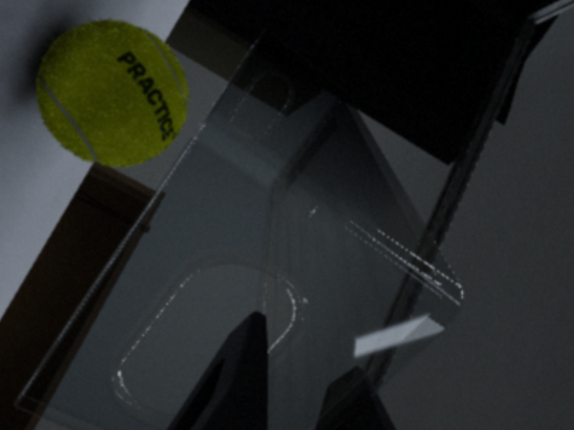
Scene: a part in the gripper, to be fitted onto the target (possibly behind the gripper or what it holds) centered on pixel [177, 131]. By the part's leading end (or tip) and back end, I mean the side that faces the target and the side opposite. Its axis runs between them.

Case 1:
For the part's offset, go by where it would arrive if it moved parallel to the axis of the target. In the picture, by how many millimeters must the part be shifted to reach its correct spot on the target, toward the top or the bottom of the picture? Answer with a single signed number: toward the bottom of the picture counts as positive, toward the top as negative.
+3.7 mm
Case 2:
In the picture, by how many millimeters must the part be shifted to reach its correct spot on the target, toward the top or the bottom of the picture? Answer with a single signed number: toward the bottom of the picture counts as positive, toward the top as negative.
+3.7 mm
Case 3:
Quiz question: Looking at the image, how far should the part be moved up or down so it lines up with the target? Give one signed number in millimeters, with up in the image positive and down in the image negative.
-3.7 mm
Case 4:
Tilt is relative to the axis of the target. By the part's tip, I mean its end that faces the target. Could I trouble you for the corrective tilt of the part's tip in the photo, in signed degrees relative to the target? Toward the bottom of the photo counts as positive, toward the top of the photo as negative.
+5°
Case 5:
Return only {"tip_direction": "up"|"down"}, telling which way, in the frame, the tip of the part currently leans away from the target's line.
{"tip_direction": "up"}
